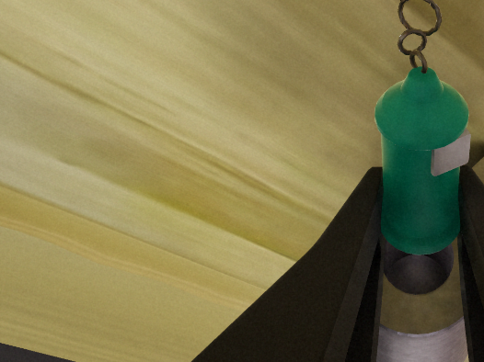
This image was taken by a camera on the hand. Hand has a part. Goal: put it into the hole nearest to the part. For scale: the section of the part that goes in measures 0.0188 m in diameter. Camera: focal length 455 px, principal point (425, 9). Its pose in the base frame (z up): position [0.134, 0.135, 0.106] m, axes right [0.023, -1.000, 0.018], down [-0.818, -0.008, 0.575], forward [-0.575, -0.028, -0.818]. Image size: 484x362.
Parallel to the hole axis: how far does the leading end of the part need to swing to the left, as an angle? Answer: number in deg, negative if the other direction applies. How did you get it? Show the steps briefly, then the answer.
Leading end at (420, 215)
50 mm back along its center line: (422, 24)
If it were straight, that would be at (425, 42)
The difference has a component of 3.3 px to the left
At about 6.05 px/mm, that's 3.3 / 6.05 = 0.5 mm
Its tail end leans asin(0.5 / 50) = 1° that way, so its leading end points to the right
Answer: 1
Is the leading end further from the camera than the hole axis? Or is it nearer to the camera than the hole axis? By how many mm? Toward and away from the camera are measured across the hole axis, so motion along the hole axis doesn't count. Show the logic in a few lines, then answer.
Leading end at (420, 215), hole at (417, 254)
Gap along the axis ≈ 35.2 mm
Pushed straight in, it lands at (418, 288)
Its miss has a component of 33.6 px nearer to the camera
Scale that way ≈ 3.79 px/mm
Offset = 33.6 / 3.79 = 8.9 mm
Answer: Nearer, 8.9 mm
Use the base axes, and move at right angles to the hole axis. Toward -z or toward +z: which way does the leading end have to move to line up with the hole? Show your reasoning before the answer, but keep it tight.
Move to the right ≈ -0.5 mm, along [0.00, -1.00, 0.03]
Move further from the camera ≈ 8.9 mm, along [0.00, -0.03, -1.00]
z: -0.5 × 0.03 + 8.9 × -1.0 = -8.9 mm
Answer: -z
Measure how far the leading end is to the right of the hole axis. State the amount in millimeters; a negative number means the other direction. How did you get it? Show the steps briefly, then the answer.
Leading end at (420, 215), hole at (417, 254)
Gap along the axis ≈ 35.2 mm
Pushed straight in, it lands at (418, 288)
Its miss has a component of 1.9 px to the right
Scale that way ≈ 3.62 px/mm
Offset = 1.9 / 3.62 = 0.5 mm
Answer: 0.5
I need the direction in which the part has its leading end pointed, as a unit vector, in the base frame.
[-0.99, -0.01, 0.10]
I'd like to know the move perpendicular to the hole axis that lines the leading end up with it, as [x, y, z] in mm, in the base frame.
[0.0, 0.2, -8.9]
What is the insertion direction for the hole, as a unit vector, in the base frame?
[-1.00, 0.00, 0.00]
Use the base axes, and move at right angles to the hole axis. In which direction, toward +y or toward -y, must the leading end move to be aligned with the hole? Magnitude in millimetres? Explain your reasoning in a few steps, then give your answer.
Move to the right ≈ -0.5 mm, along [0.00, -1.00, 0.03]
Move further from the camera ≈ 8.9 mm, along [0.00, -0.03, -1.00]
y: -0.5 × -1.0 + 8.9 × -0.03 = 0.2 mm
Answer: +y, 0.2 mm
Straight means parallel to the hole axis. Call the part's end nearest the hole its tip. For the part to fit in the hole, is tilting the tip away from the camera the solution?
Yes
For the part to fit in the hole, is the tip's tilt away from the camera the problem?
No
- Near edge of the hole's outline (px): (416, 294)
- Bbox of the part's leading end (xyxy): [378, 180, 463, 256]
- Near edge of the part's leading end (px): (419, 256)
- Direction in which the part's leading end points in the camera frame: [-0.01, 0.87, 0.49]
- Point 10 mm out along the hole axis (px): (417, 236)
